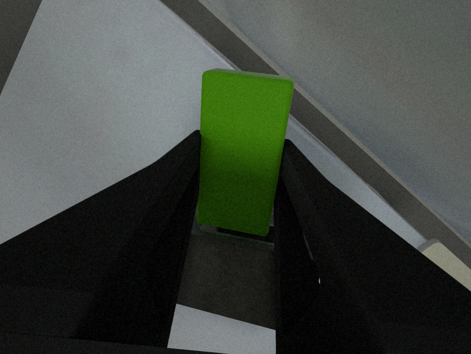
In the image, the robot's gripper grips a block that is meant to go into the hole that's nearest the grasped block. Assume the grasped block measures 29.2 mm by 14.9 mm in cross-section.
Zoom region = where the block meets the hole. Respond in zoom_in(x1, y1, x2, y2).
zoom_in(90, 60, 350, 320)
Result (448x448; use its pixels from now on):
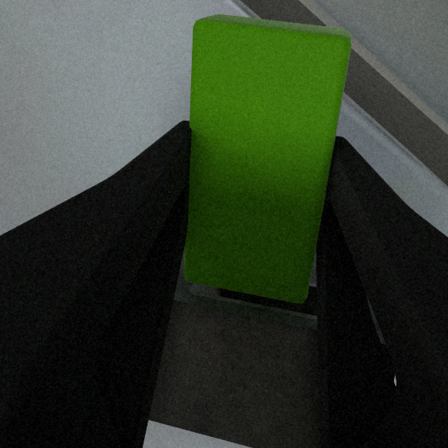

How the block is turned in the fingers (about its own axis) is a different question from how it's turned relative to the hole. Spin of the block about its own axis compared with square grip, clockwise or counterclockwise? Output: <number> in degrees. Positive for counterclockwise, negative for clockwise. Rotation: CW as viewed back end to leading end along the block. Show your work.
Across its leading end, its midline runs from (191, 266) to (307, 289)
Square in the fingers, that would run from (188, 272) to (308, 283)
So it's rolled about 9° clockwise
=> -9

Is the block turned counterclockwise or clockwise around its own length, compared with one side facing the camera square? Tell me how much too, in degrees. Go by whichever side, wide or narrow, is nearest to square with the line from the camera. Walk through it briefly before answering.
Across its leading end, its midline runs from (191, 266) to (307, 289)
Square to the camera, that would run from (189, 271) to (308, 284)
So it's rolled about 8° clockwise
=> clockwise, 8°

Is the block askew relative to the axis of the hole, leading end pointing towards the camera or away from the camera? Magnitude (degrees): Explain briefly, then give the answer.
If it were straight, the block would be seen about 67° from end-on
It's seen about 55° from end-on
Its back end leans 67 - 55 = 12° towards the camera, so its leading end points away from the camera
=> away, 12°

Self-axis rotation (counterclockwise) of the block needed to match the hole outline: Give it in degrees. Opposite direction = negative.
-4

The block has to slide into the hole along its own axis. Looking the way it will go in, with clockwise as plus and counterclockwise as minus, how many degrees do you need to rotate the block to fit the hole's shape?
+4°

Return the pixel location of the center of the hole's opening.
(270, 291)

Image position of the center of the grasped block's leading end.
(248, 277)

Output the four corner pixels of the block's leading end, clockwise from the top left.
(199, 251), (310, 272), (305, 307), (181, 283)

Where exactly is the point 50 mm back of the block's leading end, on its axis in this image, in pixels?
(271, 67)

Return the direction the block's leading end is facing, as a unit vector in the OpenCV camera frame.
[-0.09, 0.90, 0.43]

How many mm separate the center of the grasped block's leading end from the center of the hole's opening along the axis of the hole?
2.8 mm

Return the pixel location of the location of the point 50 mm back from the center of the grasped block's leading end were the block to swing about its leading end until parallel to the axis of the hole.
(271, 64)

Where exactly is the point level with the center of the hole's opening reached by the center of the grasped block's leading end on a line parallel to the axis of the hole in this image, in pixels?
(247, 288)

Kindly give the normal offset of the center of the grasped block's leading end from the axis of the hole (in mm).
5.8 mm
